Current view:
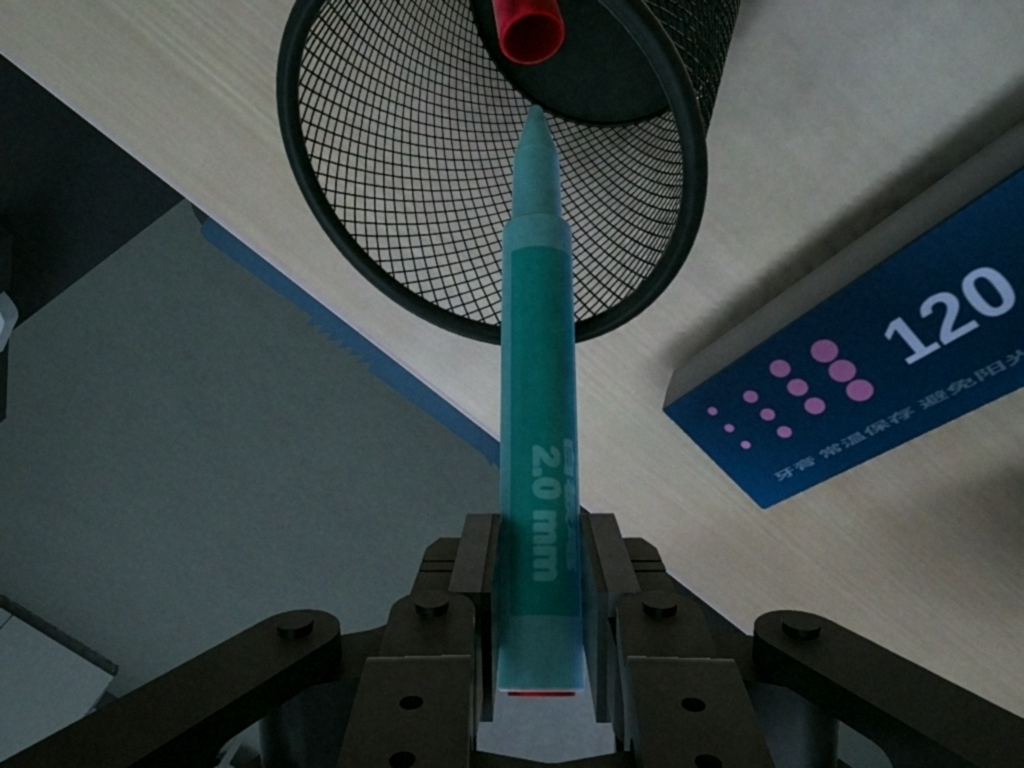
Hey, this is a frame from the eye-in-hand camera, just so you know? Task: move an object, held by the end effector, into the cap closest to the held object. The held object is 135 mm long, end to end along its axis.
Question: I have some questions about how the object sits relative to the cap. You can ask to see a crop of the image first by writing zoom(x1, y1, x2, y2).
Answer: zoom(350, 0, 620, 270)
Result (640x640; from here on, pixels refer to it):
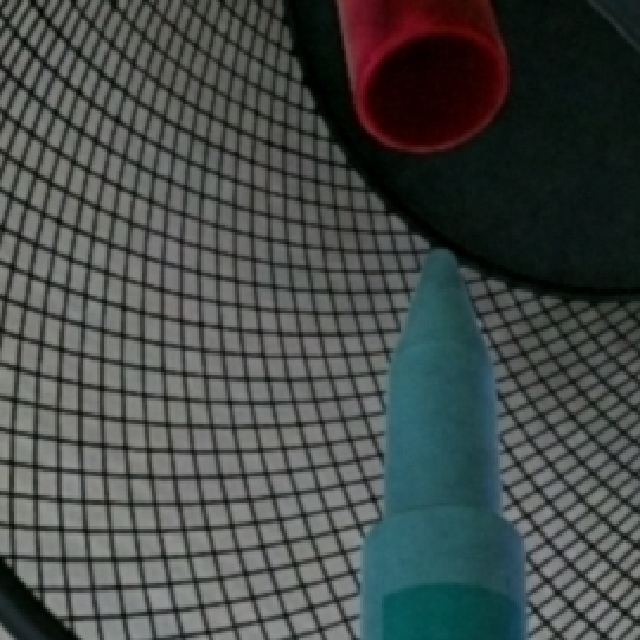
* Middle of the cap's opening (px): [432, 91]
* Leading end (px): [440, 256]
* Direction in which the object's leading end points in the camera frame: [0.00, -0.93, 0.36]
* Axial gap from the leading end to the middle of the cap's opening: 17 mm
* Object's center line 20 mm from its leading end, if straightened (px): [474, 407]
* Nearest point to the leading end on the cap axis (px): [461, 212]
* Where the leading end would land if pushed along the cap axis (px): [412, 137]
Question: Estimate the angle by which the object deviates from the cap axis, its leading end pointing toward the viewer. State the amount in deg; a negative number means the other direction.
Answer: 2
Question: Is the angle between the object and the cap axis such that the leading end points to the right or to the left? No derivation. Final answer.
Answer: Right
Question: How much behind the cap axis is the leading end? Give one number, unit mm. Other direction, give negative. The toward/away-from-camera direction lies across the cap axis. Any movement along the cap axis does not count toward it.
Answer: 5
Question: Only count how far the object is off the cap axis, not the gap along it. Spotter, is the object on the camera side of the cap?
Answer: No
